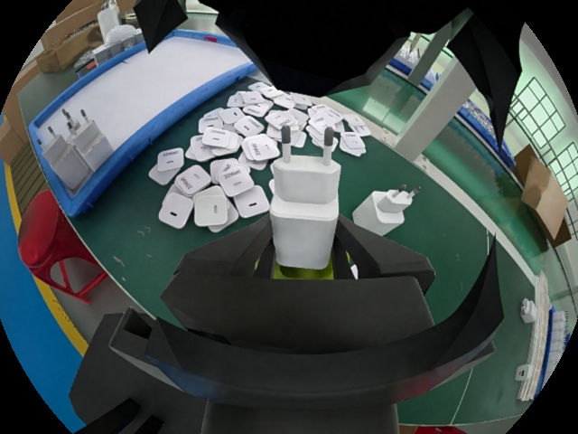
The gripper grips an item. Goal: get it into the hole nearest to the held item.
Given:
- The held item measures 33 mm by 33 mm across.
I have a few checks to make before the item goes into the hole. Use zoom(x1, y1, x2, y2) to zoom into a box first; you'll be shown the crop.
zoom(160, 30, 440, 310)
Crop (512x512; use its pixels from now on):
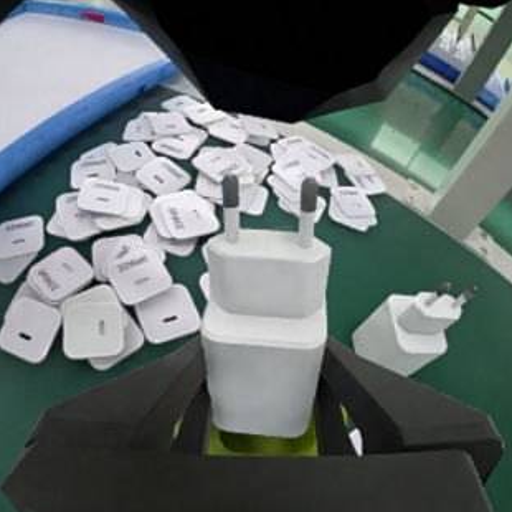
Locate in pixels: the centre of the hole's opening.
[268, 405]
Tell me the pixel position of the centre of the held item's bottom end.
[263, 396]
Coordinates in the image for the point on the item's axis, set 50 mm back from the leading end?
[267, 282]
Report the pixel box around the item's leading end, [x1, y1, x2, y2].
[209, 358, 310, 440]
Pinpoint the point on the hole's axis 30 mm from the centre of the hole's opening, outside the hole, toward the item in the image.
[293, 380]
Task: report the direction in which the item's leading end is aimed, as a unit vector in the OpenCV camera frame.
[0.03, 0.71, 0.71]
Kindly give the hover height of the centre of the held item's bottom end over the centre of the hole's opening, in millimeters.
11.9 mm
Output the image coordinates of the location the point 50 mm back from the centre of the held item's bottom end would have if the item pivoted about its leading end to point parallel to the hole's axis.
[315, 337]
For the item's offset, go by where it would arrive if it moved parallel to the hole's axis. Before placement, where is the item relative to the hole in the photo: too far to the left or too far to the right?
It's too far to the left.
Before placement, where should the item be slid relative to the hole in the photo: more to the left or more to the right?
It should be slid more to the right.
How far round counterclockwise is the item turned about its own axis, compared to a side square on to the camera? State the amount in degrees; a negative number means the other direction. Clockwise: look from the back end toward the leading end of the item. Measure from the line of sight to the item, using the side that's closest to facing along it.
-4
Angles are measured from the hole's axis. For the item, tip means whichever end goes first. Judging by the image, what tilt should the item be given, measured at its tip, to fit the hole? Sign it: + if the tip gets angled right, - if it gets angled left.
-12°
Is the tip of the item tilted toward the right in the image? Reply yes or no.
yes
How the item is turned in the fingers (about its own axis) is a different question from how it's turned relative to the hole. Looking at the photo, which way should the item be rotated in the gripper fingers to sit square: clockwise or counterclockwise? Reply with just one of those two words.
counterclockwise
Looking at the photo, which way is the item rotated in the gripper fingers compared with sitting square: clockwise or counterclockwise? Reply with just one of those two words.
clockwise
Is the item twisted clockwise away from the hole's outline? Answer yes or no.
Yes
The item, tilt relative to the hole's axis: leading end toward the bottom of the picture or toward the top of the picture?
down
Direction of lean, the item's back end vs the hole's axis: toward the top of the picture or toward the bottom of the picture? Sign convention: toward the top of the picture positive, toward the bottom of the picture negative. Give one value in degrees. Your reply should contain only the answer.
20
